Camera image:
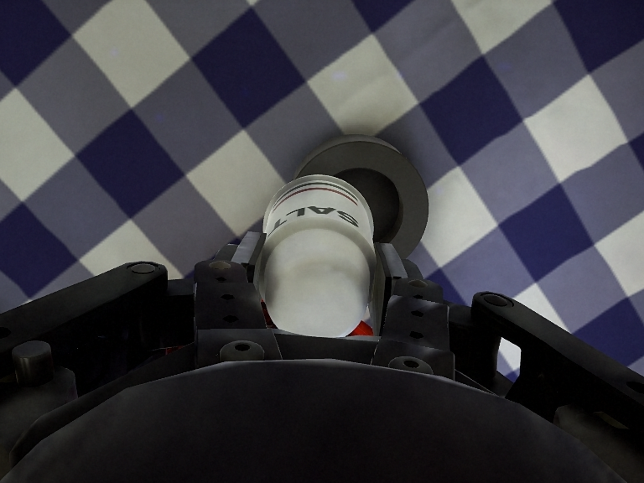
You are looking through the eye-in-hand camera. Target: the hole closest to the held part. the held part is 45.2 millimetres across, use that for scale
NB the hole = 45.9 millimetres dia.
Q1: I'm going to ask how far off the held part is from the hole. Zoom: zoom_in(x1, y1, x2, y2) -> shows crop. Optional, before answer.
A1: zoom_in(120, 50, 460, 390)
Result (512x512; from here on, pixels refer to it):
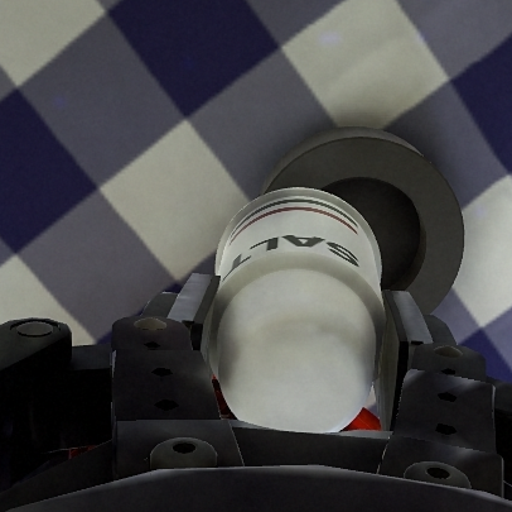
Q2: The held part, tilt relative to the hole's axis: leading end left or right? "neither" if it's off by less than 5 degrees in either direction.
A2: neither
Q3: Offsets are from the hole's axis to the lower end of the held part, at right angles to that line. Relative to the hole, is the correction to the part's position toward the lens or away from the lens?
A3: Away from the lens
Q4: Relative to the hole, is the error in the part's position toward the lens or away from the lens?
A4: Toward the lens
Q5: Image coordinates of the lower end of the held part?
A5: x=298, y=267
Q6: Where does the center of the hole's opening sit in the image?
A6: x=358, y=245
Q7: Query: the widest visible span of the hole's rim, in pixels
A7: 138 px
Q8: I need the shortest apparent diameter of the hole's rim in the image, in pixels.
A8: 131 px
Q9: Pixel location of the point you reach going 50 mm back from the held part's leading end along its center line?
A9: x=296, y=337
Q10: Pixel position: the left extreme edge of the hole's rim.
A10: x=291, y=259
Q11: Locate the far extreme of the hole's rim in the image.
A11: x=370, y=308
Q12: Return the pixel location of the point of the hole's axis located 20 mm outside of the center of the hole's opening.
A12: x=364, y=262
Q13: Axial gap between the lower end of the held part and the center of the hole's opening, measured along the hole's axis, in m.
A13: 0.0460 m
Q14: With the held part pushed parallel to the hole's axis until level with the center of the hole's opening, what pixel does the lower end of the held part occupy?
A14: x=295, y=226
